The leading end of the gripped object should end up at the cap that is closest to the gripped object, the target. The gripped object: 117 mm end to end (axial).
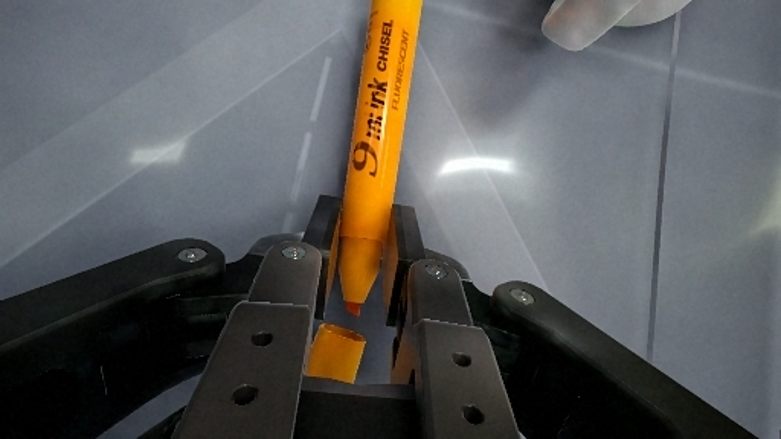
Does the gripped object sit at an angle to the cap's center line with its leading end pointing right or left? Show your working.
Leading end at (353, 316)
50 mm back along its center line: (374, 171)
If it were straight, that would be at (401, 179)
The difference has a component of 28.5 px left
At about 2.84 px/mm, that's 28.5 / 2.84 = 10.0 mm
Its back end leans asin(10.0 / 50) = 12° that way, so its leading end points right
Final answer: Right

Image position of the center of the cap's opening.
(343, 332)

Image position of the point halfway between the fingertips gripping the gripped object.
(364, 228)

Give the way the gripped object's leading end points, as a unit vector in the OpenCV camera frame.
[-0.13, 0.99, -0.10]

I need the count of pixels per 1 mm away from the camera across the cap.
0.6

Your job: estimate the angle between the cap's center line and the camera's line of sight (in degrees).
80°

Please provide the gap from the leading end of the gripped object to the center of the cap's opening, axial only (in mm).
5.8 mm

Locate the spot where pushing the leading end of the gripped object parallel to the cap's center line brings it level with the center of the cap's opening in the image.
(347, 333)
